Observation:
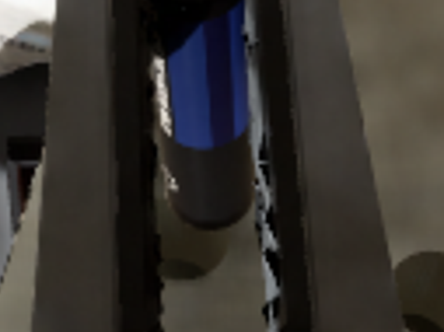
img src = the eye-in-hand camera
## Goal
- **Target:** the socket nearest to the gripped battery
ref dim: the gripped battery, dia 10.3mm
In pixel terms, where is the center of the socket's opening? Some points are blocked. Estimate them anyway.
(181, 236)

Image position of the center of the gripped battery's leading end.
(211, 196)

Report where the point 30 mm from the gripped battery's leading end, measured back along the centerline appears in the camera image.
(199, 42)

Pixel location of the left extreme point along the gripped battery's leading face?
(166, 193)

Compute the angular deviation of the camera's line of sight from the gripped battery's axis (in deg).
31 degrees

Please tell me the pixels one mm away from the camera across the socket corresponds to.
7.6

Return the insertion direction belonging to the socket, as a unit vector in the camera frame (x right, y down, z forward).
[-0.08, 0.53, 0.84]

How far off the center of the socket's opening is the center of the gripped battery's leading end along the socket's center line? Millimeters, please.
7 mm

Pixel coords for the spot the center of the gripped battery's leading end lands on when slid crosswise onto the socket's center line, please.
(184, 209)

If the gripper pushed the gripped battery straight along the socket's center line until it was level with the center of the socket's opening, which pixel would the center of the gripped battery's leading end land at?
(207, 223)

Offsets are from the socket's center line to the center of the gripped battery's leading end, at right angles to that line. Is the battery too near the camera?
No

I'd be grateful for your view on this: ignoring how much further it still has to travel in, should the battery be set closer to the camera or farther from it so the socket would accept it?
closer

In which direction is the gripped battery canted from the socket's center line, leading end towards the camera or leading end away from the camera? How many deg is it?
towards, 3 degrees

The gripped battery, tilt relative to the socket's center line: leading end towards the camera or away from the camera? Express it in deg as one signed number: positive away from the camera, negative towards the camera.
-3

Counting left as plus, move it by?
3 mm

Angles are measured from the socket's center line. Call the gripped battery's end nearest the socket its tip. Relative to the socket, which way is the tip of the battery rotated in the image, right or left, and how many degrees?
Right, 6 degrees

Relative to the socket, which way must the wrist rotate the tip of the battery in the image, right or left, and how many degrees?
Left, 6 degrees
